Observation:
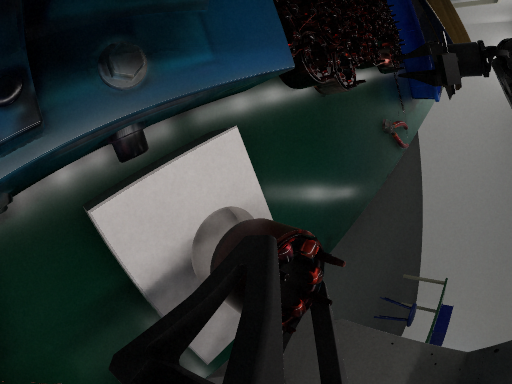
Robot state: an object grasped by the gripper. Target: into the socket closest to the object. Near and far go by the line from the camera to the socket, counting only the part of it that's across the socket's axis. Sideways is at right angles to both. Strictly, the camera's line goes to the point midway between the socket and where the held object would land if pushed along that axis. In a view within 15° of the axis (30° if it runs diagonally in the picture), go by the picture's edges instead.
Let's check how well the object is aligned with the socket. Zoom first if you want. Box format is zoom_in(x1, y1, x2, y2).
zoom_in(130, 160, 330, 360)
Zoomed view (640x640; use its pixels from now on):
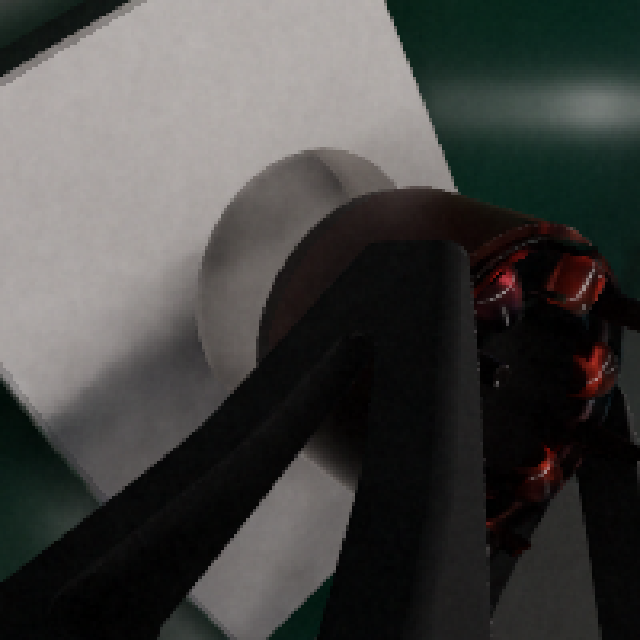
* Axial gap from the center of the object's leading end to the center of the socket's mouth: 17 mm
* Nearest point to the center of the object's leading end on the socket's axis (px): (382, 309)
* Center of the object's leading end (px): (376, 325)
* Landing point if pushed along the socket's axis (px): (313, 301)
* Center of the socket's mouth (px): (318, 287)
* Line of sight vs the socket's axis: 40°
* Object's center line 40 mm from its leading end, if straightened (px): (577, 393)
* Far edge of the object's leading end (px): (461, 353)
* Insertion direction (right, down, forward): [-0.68, -0.05, 0.73]
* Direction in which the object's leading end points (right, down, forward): [-0.65, -0.13, 0.75]
